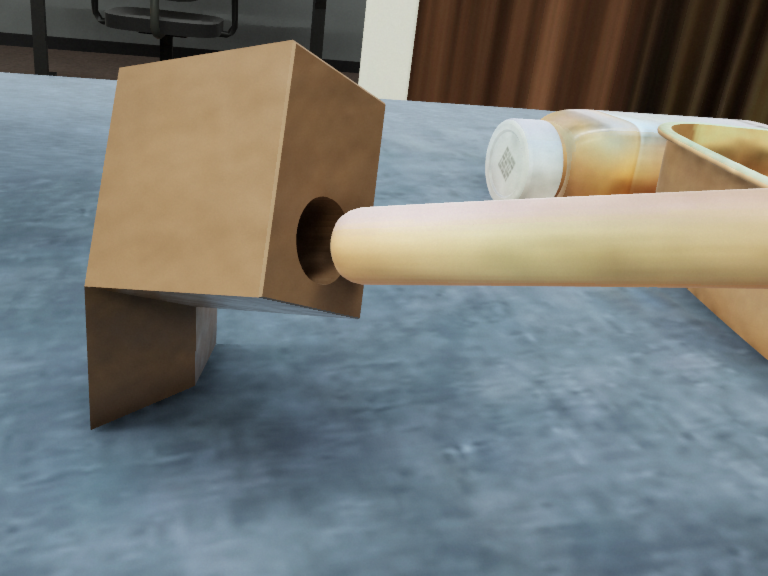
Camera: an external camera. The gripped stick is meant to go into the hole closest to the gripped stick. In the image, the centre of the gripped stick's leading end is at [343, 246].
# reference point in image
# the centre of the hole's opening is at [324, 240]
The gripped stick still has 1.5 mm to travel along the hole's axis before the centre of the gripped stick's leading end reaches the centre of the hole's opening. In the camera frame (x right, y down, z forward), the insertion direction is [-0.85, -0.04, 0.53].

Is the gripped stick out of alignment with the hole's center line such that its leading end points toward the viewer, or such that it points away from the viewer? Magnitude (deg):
0 deg
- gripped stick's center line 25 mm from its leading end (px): [457, 244]

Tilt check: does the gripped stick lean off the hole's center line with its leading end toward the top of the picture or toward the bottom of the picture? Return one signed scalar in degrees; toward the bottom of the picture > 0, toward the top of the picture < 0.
1
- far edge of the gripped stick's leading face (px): [361, 246]
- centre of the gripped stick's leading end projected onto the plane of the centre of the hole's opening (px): [337, 246]
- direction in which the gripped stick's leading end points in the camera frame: [-0.85, -0.02, 0.52]

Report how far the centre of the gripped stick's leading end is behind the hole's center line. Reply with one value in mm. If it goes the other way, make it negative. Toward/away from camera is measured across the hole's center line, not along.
4.4
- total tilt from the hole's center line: 2 deg
